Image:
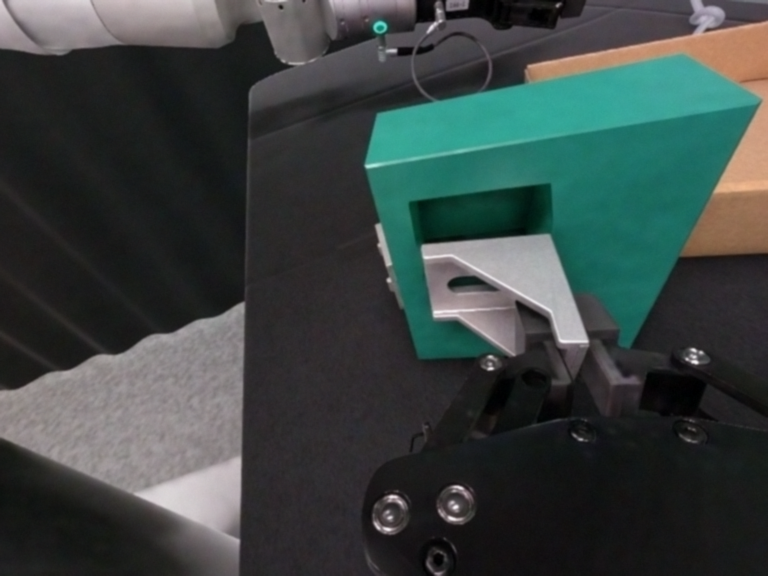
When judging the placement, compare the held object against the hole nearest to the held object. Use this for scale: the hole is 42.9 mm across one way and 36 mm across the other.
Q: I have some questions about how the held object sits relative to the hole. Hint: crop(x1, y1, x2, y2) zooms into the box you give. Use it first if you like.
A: crop(390, 130, 650, 390)
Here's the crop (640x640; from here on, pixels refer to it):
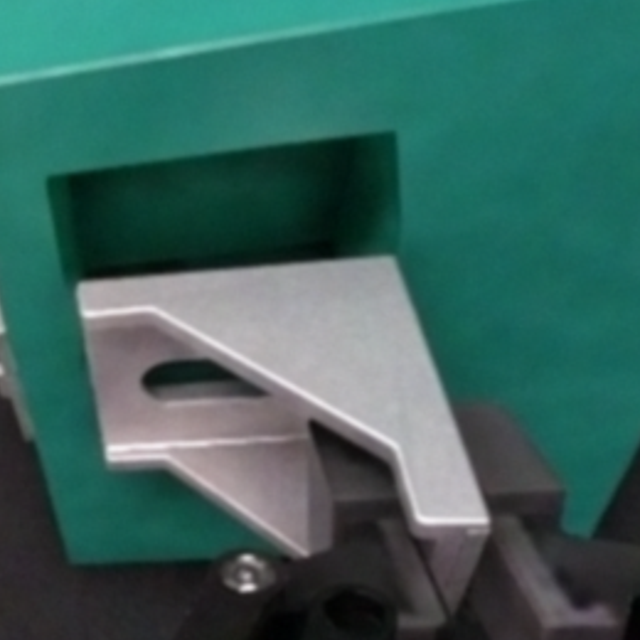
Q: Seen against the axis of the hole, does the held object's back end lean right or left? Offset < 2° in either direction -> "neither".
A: neither
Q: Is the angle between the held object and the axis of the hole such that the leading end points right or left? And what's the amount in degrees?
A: 0°
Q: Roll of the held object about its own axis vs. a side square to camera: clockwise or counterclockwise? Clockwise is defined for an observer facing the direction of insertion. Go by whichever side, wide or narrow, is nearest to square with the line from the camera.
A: clockwise
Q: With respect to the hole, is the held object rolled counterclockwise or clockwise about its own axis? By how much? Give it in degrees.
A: 0°
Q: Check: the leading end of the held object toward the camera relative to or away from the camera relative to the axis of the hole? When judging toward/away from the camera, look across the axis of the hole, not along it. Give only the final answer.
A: away
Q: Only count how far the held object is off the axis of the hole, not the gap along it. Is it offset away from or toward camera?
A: Away
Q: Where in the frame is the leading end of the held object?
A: [232, 346]
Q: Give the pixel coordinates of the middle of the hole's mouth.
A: [224, 268]
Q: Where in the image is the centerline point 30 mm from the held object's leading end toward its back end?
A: [259, 525]
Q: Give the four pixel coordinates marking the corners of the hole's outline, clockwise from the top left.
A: [43, 176], [419, 124], [381, 348], [82, 374]
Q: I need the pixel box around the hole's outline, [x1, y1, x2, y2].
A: [43, 124, 419, 374]
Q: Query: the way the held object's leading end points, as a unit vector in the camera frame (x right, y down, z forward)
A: [0.08, -0.76, 0.65]
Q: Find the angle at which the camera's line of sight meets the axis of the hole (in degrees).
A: 41°
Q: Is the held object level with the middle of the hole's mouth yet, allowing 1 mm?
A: yes
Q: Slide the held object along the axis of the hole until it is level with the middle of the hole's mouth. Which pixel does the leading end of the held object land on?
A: [232, 342]
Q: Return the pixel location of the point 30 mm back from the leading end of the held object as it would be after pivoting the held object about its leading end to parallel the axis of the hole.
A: [260, 521]
